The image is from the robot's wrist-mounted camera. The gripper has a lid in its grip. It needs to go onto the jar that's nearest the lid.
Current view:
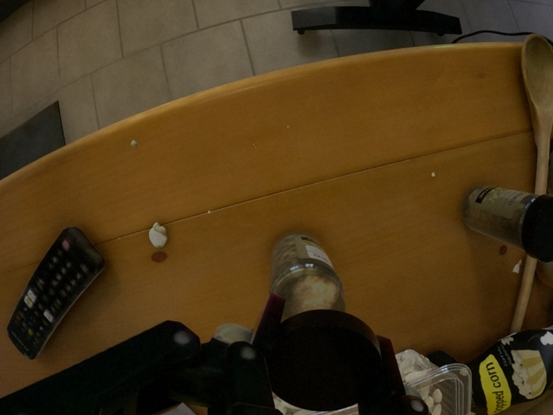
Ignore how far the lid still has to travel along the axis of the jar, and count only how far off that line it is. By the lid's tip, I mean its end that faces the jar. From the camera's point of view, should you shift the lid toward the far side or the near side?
The near side
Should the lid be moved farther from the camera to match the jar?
No
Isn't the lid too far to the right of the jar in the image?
Yes
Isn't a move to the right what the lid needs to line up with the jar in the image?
No
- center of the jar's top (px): (309, 309)
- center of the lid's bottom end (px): (322, 356)
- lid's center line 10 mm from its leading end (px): (322, 372)
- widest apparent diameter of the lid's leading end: 113 px
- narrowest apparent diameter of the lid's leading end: 85 px
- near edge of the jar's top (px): (301, 276)
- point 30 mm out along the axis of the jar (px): (317, 343)
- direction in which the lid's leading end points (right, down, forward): [0.07, -0.22, 0.97]
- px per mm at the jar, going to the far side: 1.8
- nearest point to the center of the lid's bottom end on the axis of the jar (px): (319, 353)
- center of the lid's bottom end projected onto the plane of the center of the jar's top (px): (311, 312)
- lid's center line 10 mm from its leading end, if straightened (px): (326, 371)
